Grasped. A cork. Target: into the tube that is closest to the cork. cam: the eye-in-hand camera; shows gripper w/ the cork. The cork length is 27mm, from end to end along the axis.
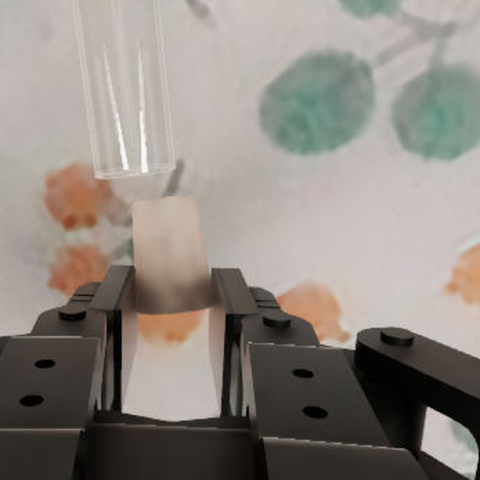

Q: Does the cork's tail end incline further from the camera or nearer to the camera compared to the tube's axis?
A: nearer
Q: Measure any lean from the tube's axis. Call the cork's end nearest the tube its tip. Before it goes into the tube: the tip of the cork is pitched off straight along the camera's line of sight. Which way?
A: Away from the lens
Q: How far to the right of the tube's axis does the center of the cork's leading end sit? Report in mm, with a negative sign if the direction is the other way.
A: 6.2
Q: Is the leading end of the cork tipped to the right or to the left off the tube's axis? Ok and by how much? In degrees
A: right, 1 deg
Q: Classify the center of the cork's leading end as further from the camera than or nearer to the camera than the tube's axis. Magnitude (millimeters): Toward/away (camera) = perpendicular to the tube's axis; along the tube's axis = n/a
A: Hard to tell from this view: probably between 11.0 mm nearer and 8.0 mm further. A closer look or another angle would help.
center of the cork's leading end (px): x=164, y=199
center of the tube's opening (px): x=135, y=173
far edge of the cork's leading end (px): x=163, y=202
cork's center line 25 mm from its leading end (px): x=174, y=301
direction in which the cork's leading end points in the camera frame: [-0.10, -1.00, -0.01]
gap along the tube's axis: 7.3 mm
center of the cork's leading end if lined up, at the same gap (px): x=139, y=202
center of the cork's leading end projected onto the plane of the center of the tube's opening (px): x=161, y=170
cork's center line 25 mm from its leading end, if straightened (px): x=174, y=296
